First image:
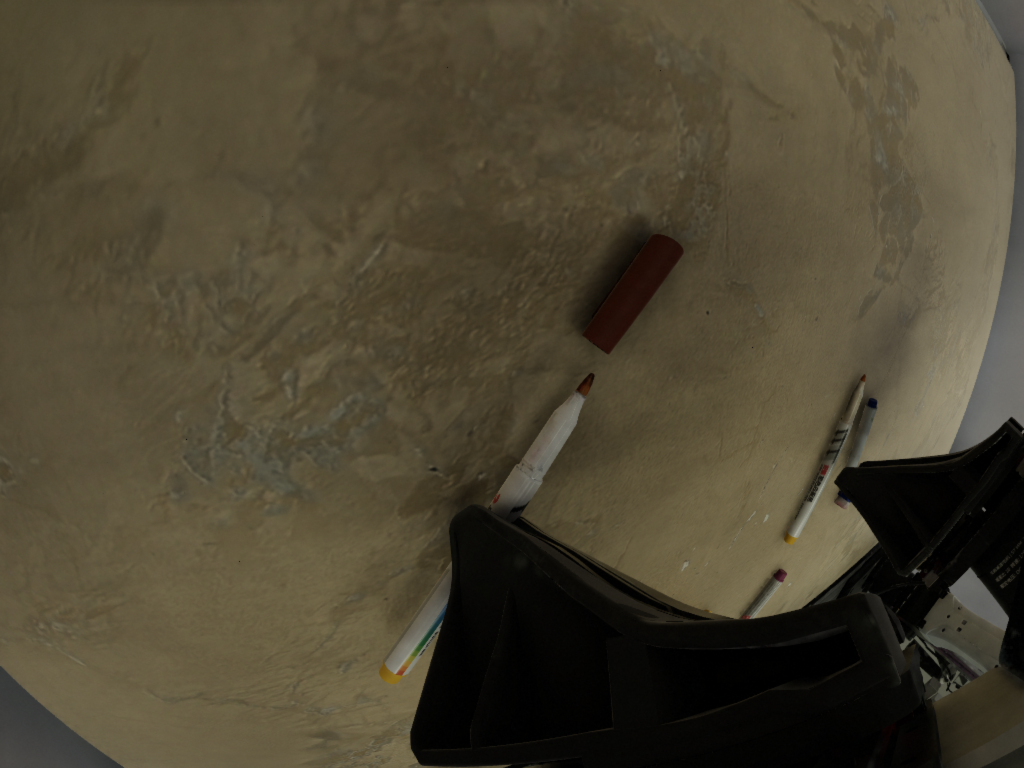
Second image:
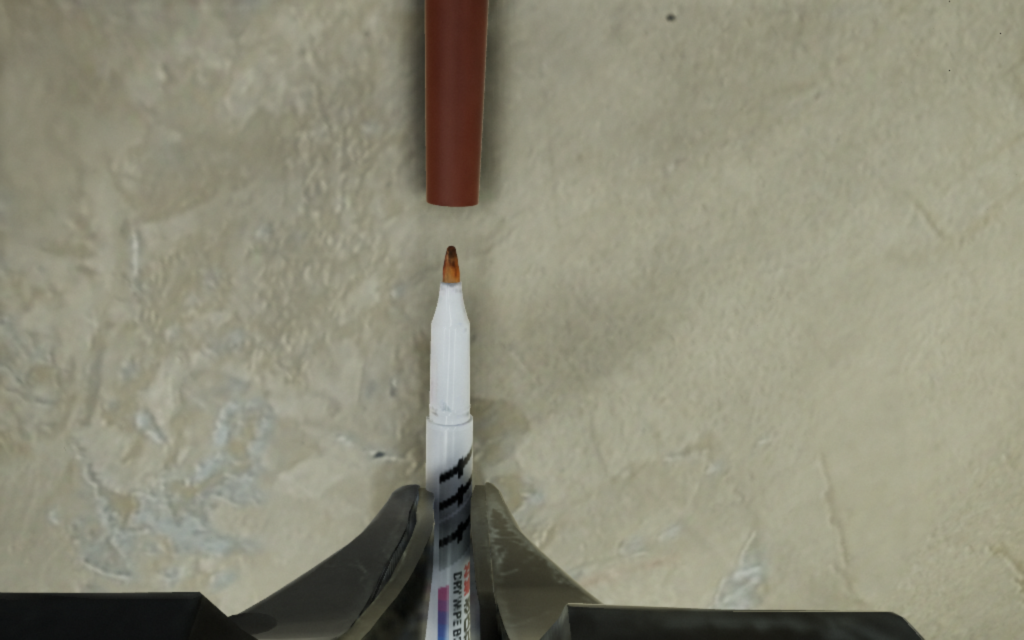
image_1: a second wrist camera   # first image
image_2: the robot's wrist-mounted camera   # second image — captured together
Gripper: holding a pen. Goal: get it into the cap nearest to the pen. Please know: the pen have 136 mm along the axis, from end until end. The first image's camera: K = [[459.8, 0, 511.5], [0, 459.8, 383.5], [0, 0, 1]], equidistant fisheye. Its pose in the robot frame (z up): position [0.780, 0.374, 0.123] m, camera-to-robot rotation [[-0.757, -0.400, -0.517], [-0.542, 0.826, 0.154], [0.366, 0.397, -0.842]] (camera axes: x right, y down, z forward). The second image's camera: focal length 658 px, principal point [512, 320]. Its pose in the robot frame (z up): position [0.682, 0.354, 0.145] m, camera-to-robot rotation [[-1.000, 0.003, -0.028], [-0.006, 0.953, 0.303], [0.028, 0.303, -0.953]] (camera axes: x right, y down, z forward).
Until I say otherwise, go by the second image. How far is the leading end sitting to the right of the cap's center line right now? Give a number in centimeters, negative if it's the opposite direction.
-0.01
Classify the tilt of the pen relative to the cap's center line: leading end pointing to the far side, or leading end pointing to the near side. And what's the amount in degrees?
far side, 6.3°
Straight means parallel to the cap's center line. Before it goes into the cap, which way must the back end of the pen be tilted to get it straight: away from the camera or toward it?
The back end must be tilted 6.3° away from the camera.
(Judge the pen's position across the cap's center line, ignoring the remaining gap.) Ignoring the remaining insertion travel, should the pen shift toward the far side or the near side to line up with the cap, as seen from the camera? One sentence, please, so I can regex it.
It should shift toward the far side.
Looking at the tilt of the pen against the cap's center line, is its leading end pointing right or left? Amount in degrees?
left, 0.7°
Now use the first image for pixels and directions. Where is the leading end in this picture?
[593, 373]
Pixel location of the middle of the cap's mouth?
[595, 344]
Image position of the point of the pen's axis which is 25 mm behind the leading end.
[549, 442]
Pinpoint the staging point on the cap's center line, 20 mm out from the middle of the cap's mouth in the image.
[557, 395]
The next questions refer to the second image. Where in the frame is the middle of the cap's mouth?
[452, 202]
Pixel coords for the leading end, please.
[451, 245]
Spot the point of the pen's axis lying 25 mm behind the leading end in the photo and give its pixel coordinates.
[450, 365]
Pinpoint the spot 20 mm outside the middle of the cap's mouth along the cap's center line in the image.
[450, 295]
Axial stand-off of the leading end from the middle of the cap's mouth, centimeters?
0.75 cm
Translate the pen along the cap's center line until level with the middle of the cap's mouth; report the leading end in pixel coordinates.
[452, 208]
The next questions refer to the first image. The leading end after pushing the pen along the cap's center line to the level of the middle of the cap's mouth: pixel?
[607, 353]
